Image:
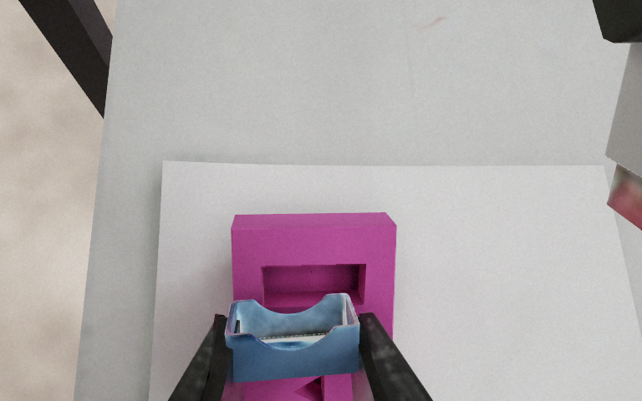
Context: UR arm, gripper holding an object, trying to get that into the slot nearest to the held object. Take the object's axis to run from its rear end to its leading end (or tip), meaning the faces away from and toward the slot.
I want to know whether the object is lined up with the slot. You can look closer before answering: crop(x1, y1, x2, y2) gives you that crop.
crop(150, 121, 430, 401)
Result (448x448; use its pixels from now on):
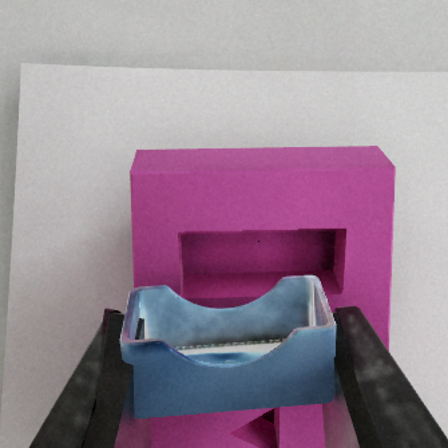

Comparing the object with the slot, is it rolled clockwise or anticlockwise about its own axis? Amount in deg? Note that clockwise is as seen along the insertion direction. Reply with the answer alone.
2 degrees anticlockwise

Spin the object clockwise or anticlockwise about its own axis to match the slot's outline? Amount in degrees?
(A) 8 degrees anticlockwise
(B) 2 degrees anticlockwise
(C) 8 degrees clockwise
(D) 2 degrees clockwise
D

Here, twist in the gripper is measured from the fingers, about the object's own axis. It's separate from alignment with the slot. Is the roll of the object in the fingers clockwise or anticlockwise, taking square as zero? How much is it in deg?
1 degree anticlockwise

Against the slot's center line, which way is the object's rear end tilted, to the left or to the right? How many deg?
0 degrees

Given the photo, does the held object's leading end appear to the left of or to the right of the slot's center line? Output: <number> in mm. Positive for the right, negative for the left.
-6

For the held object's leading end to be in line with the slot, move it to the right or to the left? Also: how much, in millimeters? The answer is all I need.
6 mm right

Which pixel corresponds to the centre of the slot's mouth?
(262, 263)

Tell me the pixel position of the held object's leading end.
(226, 314)

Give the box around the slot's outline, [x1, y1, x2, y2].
[177, 228, 346, 298]

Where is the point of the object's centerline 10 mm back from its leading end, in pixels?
(229, 351)

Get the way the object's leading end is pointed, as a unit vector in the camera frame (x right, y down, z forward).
[-0.09, -0.21, 0.97]

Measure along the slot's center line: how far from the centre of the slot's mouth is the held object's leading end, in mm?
17 mm

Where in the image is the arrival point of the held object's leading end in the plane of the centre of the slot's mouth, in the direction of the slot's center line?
(223, 264)
